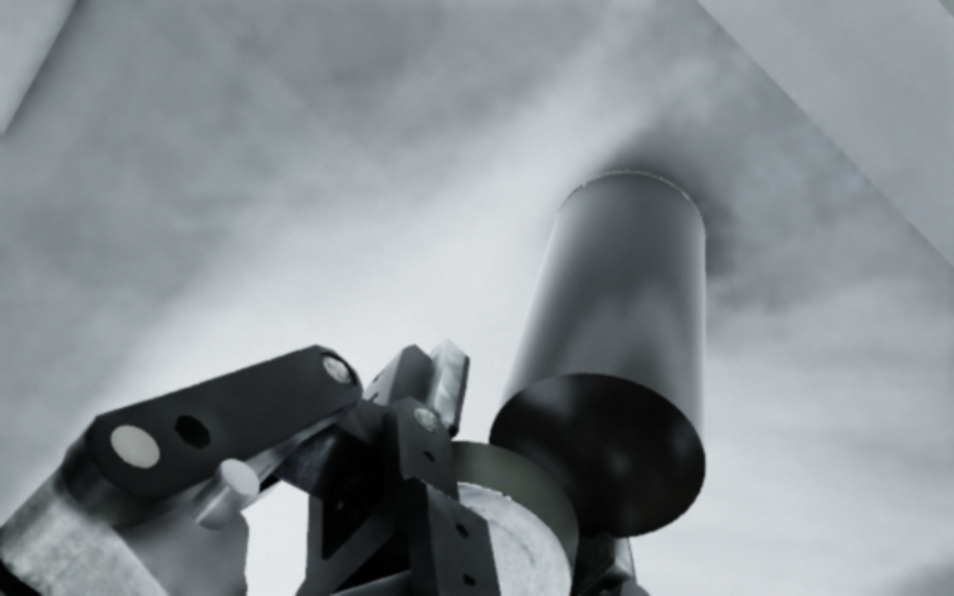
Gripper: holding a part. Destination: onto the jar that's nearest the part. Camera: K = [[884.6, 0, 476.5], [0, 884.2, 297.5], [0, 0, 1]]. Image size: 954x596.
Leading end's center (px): [476, 522]
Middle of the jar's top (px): [594, 461]
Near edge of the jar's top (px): [617, 376]
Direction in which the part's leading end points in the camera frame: [0.20, -0.48, 0.85]
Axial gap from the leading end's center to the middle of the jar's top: 3.0 mm
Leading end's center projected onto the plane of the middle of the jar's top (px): [479, 511]
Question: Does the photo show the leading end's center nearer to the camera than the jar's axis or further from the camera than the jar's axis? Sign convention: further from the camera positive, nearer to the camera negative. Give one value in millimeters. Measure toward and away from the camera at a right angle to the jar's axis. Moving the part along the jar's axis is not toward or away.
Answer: 20.4
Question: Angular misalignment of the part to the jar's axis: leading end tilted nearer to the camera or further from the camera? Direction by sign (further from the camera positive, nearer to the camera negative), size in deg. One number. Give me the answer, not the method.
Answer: 3.0
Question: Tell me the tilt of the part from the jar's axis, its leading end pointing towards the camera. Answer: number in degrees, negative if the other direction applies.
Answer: -3.0
